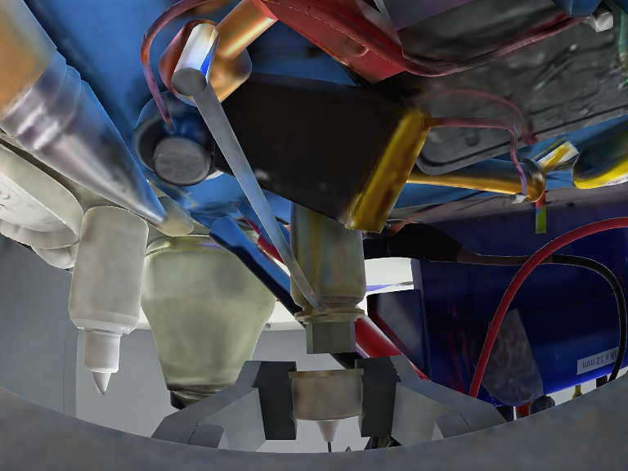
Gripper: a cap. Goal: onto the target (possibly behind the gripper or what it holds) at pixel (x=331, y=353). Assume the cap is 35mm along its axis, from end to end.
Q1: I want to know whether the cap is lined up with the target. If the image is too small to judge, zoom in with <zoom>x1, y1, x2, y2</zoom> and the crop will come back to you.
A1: <zoom>220, 291, 400, 471</zoom>
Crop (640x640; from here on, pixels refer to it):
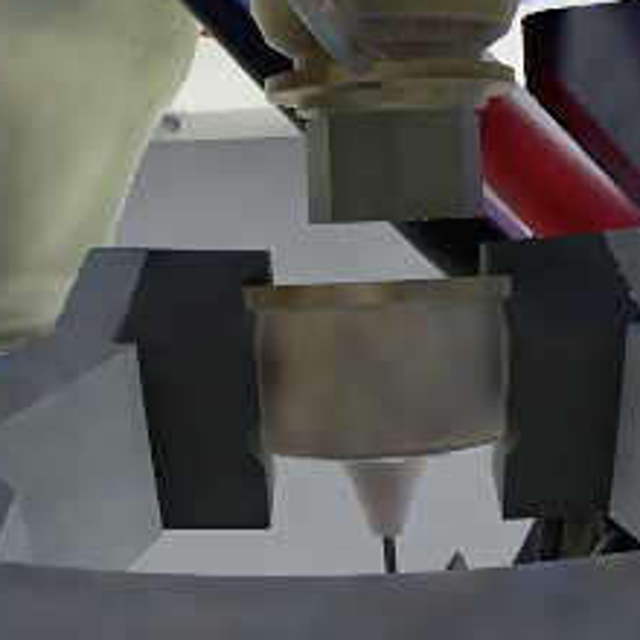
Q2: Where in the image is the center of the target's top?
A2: [396, 221]
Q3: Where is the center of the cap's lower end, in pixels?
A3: [376, 284]
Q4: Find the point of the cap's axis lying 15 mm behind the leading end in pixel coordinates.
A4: [385, 479]
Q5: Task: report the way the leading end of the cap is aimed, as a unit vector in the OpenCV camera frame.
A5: [-0.04, -0.90, 0.44]
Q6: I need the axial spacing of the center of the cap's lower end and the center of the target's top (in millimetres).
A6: 4.8
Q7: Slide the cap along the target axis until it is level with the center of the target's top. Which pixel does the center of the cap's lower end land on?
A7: [374, 221]
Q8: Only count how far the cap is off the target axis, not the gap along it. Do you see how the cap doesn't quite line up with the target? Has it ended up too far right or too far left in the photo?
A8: It's ended up too far left.
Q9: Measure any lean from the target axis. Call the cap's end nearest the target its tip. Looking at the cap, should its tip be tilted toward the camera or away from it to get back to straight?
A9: toward
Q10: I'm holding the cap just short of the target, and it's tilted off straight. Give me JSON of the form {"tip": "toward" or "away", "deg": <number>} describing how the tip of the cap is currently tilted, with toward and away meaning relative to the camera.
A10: {"tip": "away", "deg": 4}
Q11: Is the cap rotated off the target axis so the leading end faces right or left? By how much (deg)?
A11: 0°
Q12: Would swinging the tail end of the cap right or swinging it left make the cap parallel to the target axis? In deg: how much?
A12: 0°
